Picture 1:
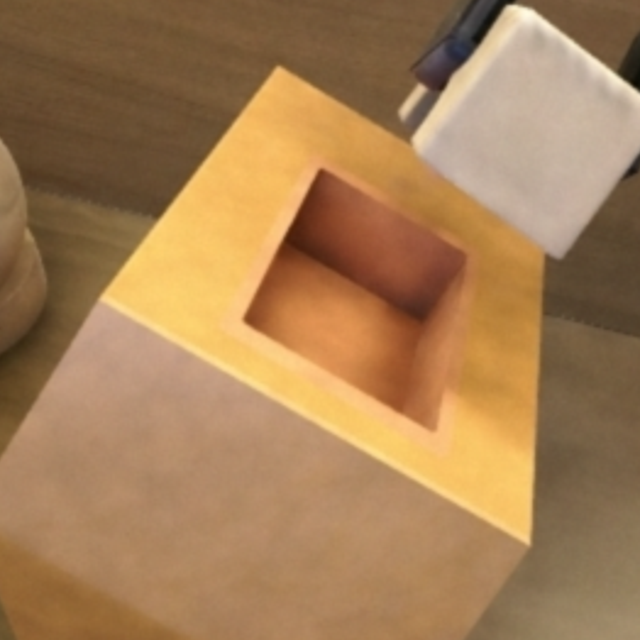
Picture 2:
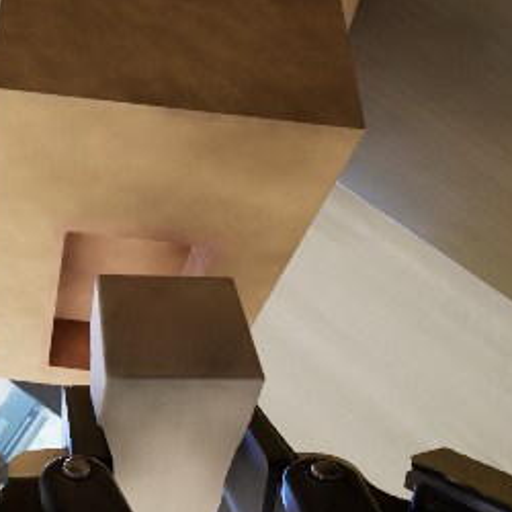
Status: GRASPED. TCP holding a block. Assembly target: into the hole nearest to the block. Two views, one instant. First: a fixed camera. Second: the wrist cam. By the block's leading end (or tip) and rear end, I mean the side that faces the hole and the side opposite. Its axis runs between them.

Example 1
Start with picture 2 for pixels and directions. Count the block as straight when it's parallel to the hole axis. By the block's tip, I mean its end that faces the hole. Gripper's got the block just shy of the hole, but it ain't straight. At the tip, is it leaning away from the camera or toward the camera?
Away
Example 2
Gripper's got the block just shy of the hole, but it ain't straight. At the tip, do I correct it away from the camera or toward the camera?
Toward
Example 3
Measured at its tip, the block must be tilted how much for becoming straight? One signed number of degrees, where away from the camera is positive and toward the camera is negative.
-15°
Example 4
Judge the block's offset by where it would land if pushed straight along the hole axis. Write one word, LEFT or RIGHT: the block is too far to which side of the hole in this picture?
RIGHT
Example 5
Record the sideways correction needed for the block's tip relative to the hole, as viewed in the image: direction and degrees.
Right, 8°
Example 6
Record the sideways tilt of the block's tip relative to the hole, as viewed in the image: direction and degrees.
Left, 8°
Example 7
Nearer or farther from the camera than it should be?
nearer
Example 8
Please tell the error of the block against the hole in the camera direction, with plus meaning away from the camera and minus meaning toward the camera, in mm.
-9.3 mm
